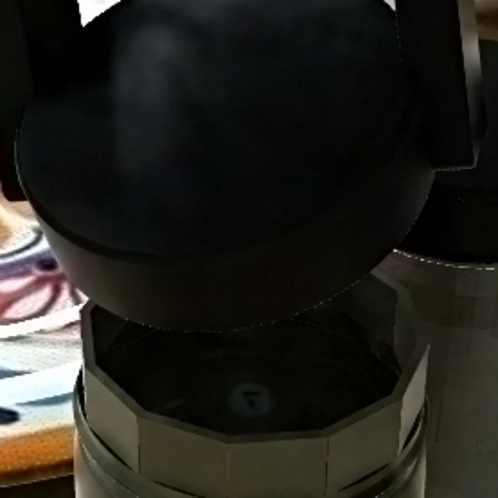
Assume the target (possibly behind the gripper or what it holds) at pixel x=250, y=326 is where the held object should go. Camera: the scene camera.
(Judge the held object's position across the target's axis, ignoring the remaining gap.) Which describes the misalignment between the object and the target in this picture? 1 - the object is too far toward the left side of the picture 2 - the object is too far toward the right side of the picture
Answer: 1
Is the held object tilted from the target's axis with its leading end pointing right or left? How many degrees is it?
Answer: 14.2 degrees right
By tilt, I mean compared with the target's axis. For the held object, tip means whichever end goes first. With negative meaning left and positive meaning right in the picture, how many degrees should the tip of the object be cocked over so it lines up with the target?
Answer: -14.2°
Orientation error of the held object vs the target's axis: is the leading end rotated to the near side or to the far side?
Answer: far side
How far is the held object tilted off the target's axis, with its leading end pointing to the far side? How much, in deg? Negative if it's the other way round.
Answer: 15.9
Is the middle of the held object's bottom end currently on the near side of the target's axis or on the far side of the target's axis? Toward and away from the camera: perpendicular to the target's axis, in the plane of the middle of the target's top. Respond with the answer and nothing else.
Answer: far side
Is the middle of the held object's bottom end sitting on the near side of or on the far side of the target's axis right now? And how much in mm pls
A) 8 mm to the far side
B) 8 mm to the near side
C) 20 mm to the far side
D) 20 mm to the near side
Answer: A
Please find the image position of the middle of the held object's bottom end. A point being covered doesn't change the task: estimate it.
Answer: (235, 169)
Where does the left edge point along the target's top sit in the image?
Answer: (77, 321)
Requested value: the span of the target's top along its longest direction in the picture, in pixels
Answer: 346
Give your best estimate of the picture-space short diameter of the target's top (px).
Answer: 212
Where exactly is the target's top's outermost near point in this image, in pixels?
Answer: (249, 444)
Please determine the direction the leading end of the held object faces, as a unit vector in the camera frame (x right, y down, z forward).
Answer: [0.30, 0.67, 0.68]
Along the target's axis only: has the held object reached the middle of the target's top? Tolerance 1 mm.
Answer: no
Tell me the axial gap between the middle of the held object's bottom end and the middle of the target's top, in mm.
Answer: 19
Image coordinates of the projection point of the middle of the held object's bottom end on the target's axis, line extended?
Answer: (253, 201)
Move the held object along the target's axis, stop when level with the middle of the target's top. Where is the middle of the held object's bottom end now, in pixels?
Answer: (233, 291)
